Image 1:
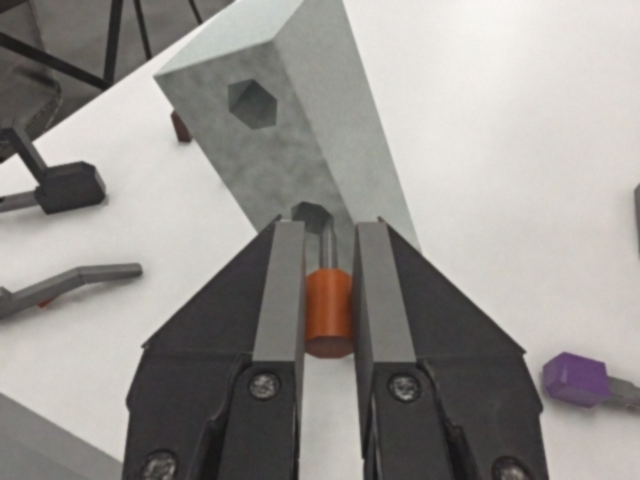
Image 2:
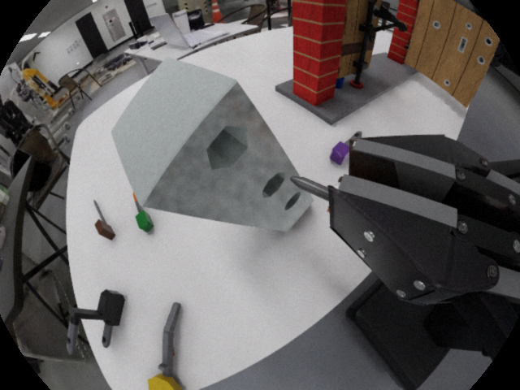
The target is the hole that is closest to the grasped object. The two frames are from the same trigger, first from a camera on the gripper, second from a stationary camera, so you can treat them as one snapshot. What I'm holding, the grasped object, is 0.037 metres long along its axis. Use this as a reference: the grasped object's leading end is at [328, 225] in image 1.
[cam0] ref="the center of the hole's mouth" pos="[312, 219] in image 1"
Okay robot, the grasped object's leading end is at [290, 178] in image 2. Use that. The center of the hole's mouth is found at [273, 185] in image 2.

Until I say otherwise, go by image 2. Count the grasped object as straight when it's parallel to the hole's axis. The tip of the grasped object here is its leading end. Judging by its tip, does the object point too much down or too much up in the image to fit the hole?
down
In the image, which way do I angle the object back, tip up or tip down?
Tip up
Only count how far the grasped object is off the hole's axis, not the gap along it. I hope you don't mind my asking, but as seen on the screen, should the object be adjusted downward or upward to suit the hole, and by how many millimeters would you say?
Downward, 6.9 mm
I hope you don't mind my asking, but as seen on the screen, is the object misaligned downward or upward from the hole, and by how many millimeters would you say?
Upward, 6.9 mm
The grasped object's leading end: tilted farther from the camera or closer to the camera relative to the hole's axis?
closer
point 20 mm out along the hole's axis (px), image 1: [290, 271]
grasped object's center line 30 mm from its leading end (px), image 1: [329, 320]
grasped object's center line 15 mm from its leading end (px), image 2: [323, 192]
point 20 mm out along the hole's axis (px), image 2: [309, 215]
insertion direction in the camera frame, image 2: [-0.68, -0.61, 0.41]
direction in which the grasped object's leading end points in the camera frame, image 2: [-0.86, -0.41, 0.31]
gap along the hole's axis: 4.2 mm
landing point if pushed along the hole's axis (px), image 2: [283, 172]
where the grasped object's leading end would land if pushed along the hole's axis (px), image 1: [332, 215]
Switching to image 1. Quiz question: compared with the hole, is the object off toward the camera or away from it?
Toward it
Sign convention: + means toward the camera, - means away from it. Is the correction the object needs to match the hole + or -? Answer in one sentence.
The correction is -.
